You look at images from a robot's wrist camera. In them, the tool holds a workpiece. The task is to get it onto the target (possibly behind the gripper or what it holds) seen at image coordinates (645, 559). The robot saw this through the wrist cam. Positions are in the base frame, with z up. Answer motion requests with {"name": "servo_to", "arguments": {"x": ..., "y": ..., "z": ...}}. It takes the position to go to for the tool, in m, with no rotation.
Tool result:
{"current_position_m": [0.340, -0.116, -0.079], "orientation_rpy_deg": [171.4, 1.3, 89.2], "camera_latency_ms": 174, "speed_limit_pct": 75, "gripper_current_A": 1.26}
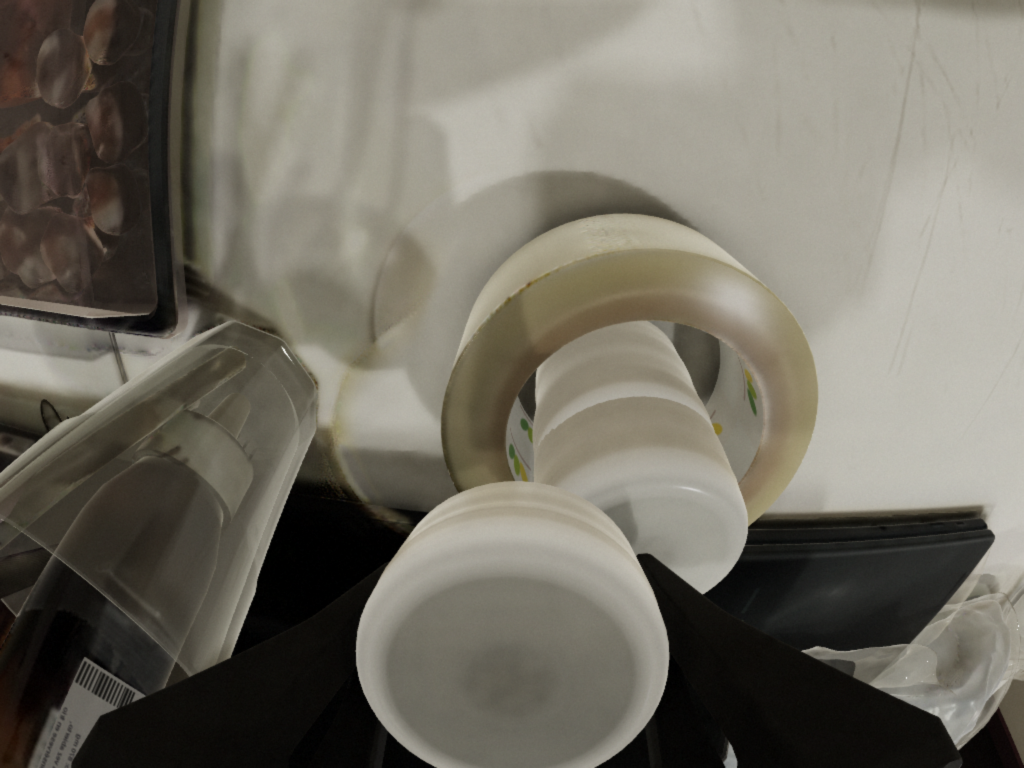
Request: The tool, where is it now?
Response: [0.340, -0.116, -0.079]
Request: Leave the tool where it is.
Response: {"name": "servo_to", "arguments": {"x": 0.340, "y": -0.116, "z": -0.079}}
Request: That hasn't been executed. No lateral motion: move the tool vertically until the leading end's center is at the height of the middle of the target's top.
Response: {"name": "servo_to", "arguments": {"x": 0.340, "y": -0.116, "z": -0.092}}
